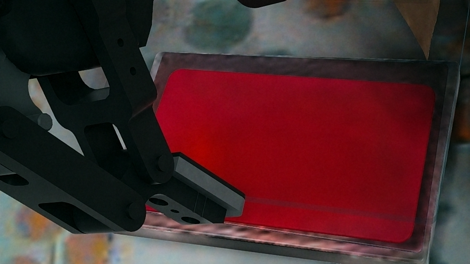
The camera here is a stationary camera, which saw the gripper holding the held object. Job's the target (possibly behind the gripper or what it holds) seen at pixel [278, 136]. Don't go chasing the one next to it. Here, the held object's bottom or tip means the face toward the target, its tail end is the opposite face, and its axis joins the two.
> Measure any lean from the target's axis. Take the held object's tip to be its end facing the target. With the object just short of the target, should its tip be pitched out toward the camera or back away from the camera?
Out toward the camera
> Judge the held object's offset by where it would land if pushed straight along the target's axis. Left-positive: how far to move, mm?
4.9 mm
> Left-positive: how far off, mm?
-4.9 mm
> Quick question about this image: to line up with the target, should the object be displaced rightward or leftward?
It should be displaced leftward.
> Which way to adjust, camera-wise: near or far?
Near.
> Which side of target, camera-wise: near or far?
Far.
